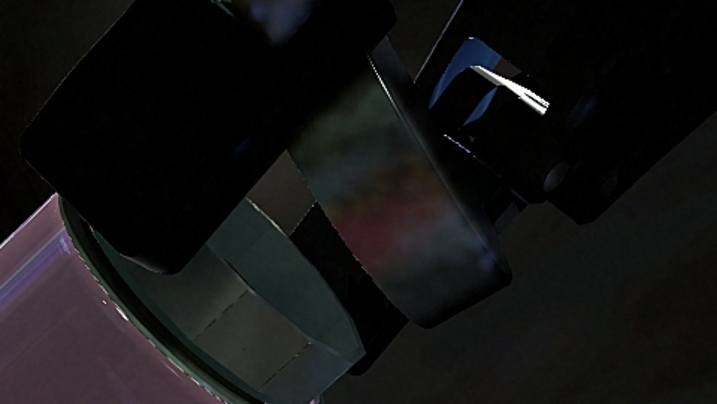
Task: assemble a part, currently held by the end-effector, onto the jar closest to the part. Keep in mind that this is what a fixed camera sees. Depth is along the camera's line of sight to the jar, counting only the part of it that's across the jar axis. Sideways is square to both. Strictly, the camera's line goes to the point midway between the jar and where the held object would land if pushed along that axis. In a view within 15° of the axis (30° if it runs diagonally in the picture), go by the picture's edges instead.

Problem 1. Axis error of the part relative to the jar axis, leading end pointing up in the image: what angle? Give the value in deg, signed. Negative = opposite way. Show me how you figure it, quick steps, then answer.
Leading end at (344, 179)
10 mm back along its center line: (411, 139)
If it were straight, that would be at (402, 126)
The difference has a component of 16.0 px down in the image
At about 8.29 px/mm, that's 16.0 / 8.29 = 1.9 mm
Its rear end leans asin(1.9 / 10) = 11° that way, so its leading end points up in the image
Final answer: 11
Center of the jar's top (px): (263, 252)
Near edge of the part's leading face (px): (316, 202)
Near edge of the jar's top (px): (236, 277)
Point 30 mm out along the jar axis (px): (437, 93)
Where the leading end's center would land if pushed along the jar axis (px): (264, 252)
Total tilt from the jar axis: 12°
